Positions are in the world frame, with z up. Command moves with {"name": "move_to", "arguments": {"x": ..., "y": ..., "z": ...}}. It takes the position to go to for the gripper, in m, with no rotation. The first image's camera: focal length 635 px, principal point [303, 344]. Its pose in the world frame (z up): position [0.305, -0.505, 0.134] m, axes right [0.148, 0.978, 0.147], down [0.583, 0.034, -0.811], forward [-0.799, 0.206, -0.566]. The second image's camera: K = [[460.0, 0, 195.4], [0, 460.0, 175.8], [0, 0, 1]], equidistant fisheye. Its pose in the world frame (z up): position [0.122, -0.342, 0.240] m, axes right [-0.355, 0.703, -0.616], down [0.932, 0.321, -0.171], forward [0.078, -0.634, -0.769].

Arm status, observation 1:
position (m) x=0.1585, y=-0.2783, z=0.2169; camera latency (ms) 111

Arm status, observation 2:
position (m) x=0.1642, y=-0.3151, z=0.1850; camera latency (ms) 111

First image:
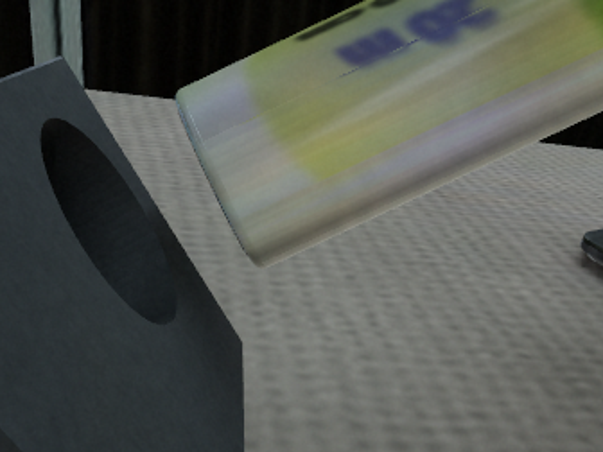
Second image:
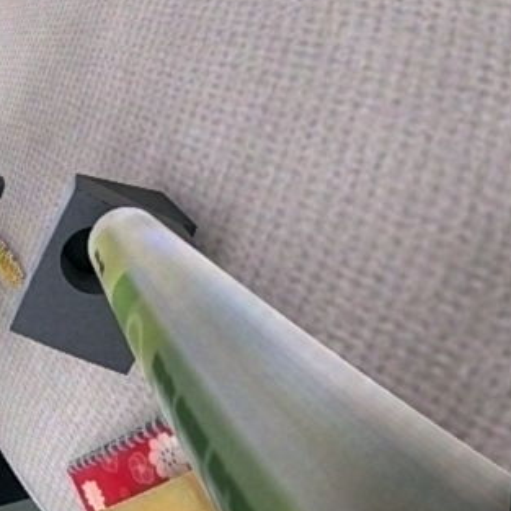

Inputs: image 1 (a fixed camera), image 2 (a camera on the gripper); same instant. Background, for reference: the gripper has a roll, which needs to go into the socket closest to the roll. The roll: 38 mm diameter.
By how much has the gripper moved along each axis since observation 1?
x=0.0057, y=-0.0368, z=-0.0319
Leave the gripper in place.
{"name": "move_to", "arguments": {"x": 0.1642, "y": -0.3151, "z": 0.1850}}
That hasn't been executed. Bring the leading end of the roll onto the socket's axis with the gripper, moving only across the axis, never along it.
{"name": "move_to", "arguments": {"x": 0.1824, "y": -0.3200, "z": 0.1924}}
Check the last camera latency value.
111 ms
